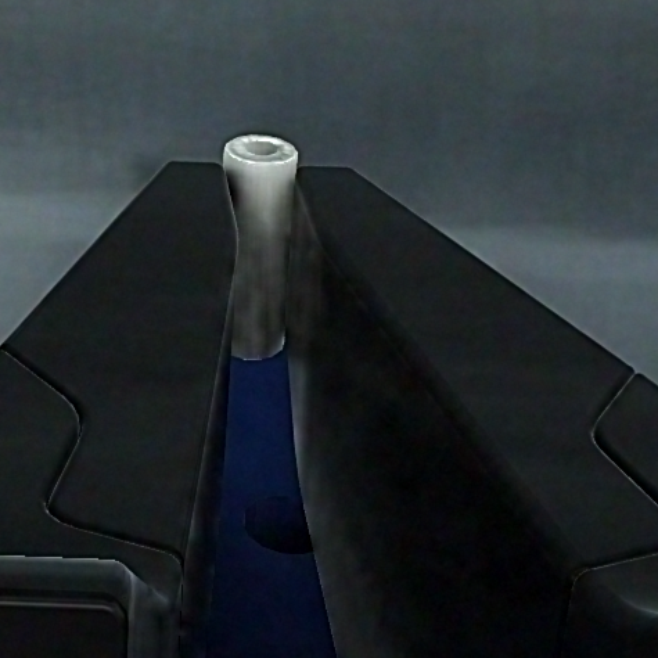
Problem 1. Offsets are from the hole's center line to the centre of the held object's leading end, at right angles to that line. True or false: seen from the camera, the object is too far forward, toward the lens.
True
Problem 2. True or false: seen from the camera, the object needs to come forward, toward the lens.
False
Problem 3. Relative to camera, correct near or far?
Far
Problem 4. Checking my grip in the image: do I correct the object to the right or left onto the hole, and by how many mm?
Right, 3.7 mm
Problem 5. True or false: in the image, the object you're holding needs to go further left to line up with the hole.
False
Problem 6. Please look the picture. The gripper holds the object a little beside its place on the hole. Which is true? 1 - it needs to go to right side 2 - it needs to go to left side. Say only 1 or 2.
1
